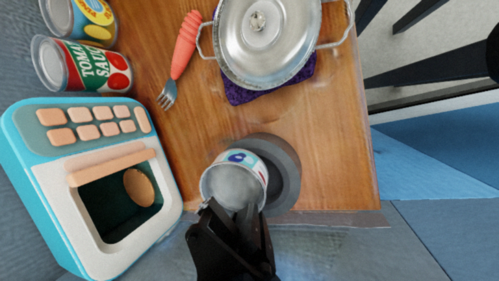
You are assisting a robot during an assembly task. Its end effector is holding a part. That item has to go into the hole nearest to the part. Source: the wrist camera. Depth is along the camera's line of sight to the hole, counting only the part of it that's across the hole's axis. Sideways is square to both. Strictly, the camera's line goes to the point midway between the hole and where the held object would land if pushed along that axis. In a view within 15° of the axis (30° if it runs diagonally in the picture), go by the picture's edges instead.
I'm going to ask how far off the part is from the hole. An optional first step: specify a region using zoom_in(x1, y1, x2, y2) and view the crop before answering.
zoom_in(180, 120, 300, 240)
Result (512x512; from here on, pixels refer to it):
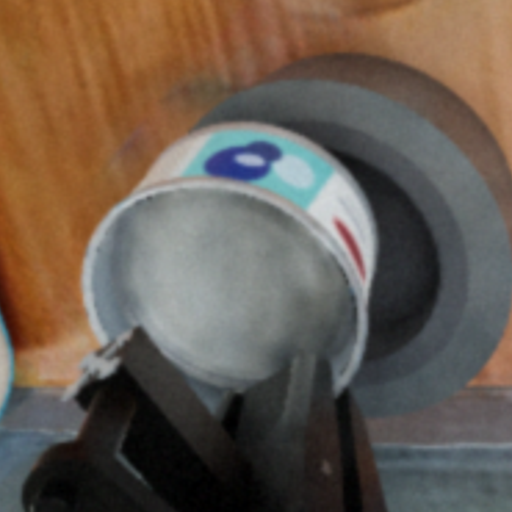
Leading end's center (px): (254, 234)
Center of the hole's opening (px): (319, 258)
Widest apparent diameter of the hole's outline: 242 px
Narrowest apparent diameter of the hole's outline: 199 px
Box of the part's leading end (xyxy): [139, 121, 377, 335]
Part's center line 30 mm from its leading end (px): (221, 306)
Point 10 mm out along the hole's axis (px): (308, 276)
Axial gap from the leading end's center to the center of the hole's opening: 14 mm
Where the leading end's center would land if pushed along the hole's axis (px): (274, 212)

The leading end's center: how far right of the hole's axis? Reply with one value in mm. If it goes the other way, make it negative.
-18

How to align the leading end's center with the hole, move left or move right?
Right
